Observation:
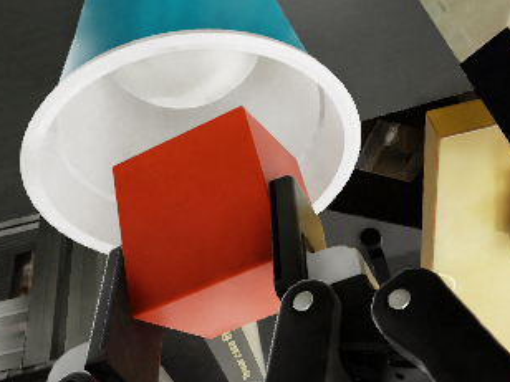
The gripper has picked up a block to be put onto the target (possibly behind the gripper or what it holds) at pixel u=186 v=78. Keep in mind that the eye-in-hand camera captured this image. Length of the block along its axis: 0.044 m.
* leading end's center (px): (209, 161)
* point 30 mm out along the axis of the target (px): (193, 141)
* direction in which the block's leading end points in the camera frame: [-0.24, -0.76, 0.60]
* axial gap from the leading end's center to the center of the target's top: 35.4 mm
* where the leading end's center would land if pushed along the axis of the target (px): (199, 86)
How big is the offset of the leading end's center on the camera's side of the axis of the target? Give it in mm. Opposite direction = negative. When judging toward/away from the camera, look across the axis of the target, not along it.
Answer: -4.5
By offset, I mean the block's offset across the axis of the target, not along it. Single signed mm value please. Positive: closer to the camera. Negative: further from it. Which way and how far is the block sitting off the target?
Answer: -4.5
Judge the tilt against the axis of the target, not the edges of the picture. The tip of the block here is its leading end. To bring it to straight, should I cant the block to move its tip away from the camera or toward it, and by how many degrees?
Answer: Tip away from the camera, 12°
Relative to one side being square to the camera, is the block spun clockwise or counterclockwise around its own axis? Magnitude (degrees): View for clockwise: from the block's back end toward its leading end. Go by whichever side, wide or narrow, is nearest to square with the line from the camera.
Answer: counterclockwise, 21°
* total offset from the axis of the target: 6.1 mm
